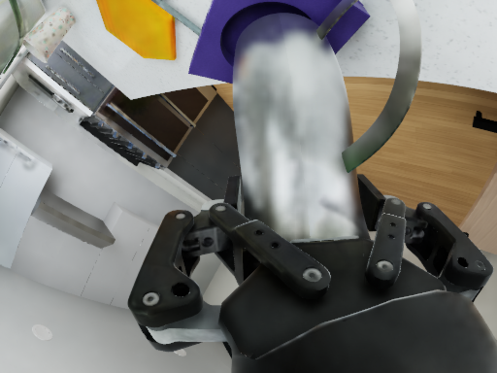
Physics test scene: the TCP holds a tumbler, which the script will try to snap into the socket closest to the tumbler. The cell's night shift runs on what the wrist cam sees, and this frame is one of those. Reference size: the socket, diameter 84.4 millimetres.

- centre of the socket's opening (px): (269, 44)
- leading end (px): (281, 49)
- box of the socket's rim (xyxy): [220, 1, 318, 78]
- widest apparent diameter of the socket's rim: 98 px
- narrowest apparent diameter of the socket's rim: 76 px
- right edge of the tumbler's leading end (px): (326, 45)
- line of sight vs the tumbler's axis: 39 deg
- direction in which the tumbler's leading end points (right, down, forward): [-0.02, -0.94, 0.35]
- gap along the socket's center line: 0.0019 m
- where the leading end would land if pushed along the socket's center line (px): (281, 48)
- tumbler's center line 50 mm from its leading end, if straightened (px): (288, 89)
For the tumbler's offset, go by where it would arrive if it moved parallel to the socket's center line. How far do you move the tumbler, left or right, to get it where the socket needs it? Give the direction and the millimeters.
9.5 mm left
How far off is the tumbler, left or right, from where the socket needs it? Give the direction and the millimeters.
9.5 mm right
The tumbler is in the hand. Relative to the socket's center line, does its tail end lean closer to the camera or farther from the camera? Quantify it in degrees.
farther, 1 deg
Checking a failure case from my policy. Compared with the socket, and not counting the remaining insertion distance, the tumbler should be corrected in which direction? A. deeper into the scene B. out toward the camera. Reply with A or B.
B
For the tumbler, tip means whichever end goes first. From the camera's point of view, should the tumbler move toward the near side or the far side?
Toward the near side.
